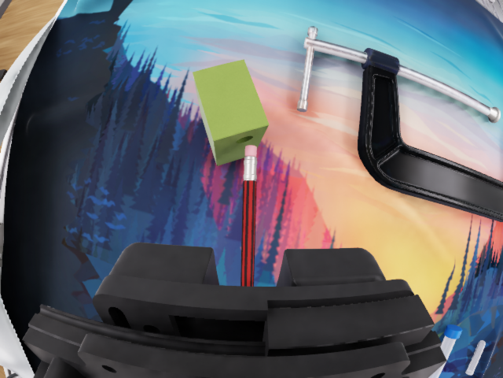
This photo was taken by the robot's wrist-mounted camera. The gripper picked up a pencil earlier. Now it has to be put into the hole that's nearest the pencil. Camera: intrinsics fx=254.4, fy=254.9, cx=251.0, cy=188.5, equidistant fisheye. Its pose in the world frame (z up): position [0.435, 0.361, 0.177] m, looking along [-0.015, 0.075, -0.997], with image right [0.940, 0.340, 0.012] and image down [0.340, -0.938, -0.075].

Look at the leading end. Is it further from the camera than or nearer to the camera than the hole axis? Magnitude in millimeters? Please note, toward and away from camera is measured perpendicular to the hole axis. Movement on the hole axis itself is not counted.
Can't tell exactly from this view: probably between 8.0 mm nearer and 3.0 mm further. I'd look again from closer, or from another side.
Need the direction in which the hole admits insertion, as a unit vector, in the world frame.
[-0.62, 0.78, 0.00]
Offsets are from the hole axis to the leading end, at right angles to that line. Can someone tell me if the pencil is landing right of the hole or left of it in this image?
It's landing right of it.
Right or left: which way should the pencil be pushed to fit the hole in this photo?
It should be pushed to the left.
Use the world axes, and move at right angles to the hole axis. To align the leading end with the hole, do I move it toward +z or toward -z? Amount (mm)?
Hard to tell from this view: probably between 9.0 mm -z and 2.0 mm +z. I'd look again from closer, or from another side.
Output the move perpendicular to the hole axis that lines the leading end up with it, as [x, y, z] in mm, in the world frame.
[-1.6, -1.3, -5.9]
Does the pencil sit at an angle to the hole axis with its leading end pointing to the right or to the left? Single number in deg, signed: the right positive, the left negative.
20
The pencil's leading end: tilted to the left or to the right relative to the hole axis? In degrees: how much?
Right, 20°
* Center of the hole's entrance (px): (244, 139)
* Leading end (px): (250, 146)
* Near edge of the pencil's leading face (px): (250, 144)
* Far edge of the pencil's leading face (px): (251, 147)
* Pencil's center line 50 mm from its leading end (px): (248, 226)
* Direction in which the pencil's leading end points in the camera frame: [0.03, -1.00, 0.07]
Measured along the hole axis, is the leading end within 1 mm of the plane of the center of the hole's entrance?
No
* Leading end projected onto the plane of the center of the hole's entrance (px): (247, 136)
